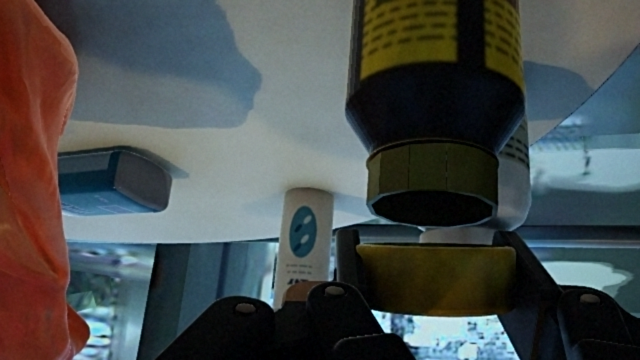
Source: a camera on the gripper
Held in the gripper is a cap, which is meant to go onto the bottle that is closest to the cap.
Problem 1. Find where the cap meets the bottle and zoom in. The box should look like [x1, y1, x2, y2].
[280, 130, 510, 360]
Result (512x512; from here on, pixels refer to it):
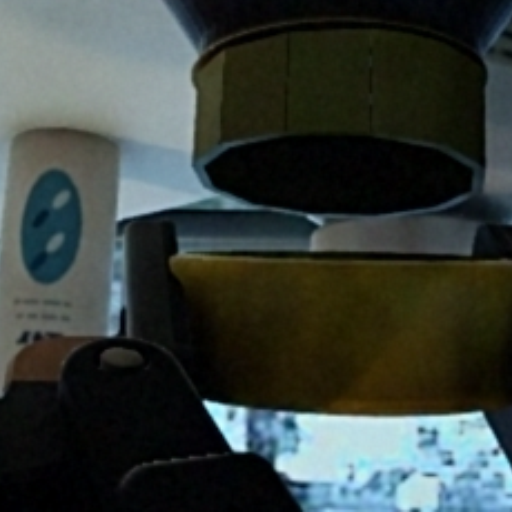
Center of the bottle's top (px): (337, 180)
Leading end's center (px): (340, 253)
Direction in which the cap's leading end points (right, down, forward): [0.02, -1.00, 0.08]
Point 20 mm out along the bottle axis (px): (335, 339)
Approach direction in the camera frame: [0.08, -0.94, 0.34]
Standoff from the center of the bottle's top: 10 mm
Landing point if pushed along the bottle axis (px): (341, 171)
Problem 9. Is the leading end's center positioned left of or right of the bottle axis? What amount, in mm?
0 mm
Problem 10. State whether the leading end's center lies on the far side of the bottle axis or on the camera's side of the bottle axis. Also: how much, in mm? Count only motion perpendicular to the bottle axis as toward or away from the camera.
3 mm to the camera's side
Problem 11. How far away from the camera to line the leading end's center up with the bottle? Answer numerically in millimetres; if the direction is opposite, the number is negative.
3
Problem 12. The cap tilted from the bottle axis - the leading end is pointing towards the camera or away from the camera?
Towards
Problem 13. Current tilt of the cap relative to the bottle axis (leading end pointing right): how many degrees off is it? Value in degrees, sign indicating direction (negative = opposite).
-0.2
